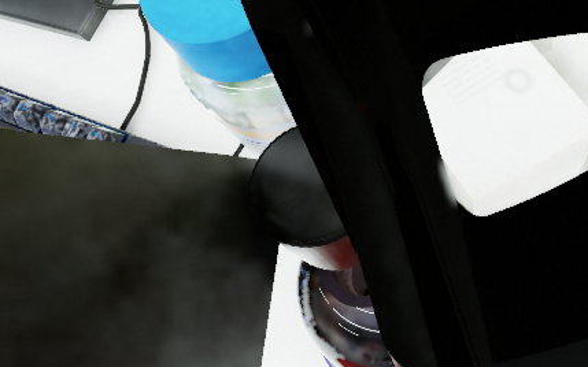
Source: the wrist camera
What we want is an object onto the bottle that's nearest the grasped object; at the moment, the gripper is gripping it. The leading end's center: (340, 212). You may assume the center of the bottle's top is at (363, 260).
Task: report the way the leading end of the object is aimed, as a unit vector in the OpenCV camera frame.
[0.24, 0.35, 0.90]

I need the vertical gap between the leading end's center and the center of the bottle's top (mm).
10.4

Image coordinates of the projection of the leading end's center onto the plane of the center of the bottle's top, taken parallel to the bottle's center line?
(350, 224)

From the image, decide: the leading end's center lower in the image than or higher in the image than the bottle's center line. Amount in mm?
9.1 mm higher

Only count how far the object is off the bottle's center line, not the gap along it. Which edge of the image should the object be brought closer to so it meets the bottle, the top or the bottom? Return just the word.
bottom

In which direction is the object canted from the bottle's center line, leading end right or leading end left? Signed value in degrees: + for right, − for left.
+1

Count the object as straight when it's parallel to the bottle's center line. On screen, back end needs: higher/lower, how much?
Lower, 2°

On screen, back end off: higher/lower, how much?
Higher, 2°
